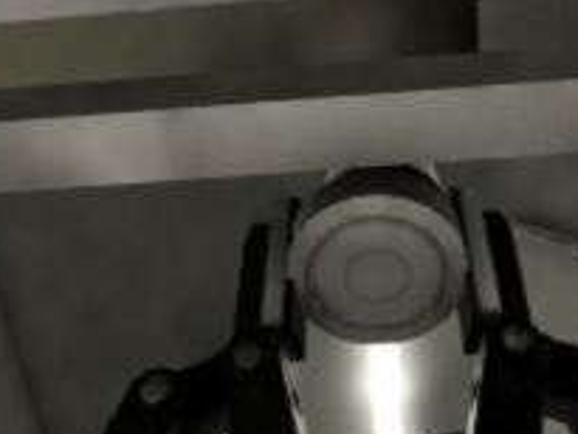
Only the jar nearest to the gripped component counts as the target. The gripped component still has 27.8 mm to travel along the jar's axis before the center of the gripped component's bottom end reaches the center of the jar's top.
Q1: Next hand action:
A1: Swing the gripped component's tail end 12° towards the camera, pivoting on its leading end. Shift the gripped component 0.21 cm right and 0.57 cm away from the camera. Then slide it straight on.
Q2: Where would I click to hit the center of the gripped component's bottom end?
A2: (376, 245)
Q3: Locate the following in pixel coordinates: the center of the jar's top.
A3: (383, 229)
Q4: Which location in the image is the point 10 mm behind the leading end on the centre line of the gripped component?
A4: (377, 269)
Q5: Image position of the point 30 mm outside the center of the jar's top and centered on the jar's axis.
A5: (385, 270)
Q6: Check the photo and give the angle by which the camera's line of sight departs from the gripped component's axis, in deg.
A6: 33
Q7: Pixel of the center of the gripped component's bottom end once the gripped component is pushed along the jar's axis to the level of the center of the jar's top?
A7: (376, 210)
